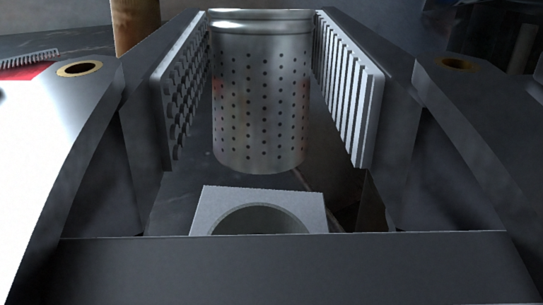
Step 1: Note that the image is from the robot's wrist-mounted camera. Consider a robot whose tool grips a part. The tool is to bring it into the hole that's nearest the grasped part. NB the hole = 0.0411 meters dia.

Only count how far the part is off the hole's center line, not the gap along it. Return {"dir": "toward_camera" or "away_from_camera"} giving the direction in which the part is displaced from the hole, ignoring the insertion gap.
{"dir": "away_from_camera"}

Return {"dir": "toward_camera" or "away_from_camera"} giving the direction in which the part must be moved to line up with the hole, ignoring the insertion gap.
{"dir": "toward_camera"}

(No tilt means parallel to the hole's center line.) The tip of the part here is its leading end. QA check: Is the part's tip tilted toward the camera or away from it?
The tip is tilted 14° toward the camera.
